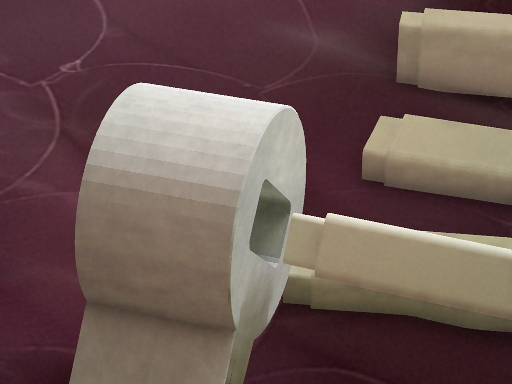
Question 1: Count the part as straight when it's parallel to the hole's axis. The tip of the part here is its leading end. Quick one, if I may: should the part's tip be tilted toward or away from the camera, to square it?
Away
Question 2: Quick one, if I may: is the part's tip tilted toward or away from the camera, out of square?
Toward
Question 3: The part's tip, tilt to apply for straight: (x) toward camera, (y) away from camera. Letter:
y
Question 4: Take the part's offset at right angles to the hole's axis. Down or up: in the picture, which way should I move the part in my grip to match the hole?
up
